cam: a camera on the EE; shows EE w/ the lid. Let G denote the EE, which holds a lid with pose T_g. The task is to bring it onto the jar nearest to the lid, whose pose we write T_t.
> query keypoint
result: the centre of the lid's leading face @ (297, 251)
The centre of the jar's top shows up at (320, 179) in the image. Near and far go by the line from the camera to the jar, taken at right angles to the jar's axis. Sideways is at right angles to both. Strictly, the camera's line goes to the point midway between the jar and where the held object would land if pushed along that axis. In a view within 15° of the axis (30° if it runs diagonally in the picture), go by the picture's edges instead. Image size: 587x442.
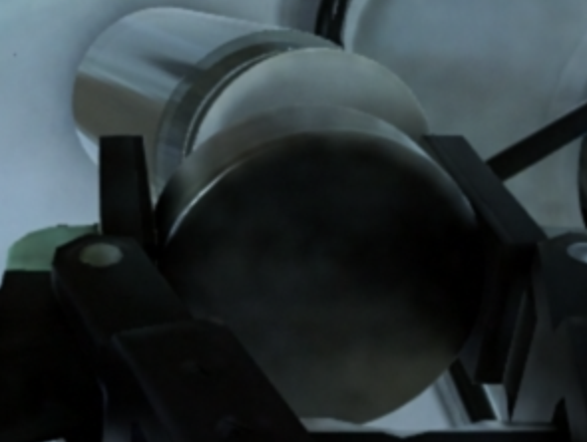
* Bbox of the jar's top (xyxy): [198, 51, 437, 300]
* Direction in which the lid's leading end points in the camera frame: [-0.01, -0.36, 0.93]
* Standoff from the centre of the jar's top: 13.9 mm
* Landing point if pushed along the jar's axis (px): (263, 227)
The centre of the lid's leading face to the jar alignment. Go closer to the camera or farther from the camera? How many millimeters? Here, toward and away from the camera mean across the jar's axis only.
4.1 mm farther
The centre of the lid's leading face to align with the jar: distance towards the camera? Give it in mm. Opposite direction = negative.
-4.1
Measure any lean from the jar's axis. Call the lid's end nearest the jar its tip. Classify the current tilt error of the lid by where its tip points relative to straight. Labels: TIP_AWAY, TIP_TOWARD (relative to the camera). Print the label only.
TIP_AWAY
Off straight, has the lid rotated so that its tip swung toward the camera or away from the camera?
Away from the camera
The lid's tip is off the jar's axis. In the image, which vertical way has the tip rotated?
Up
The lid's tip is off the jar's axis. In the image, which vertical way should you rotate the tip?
Down
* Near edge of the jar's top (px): (218, 117)
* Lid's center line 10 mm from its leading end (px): (313, 280)
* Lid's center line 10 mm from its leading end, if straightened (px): (326, 271)
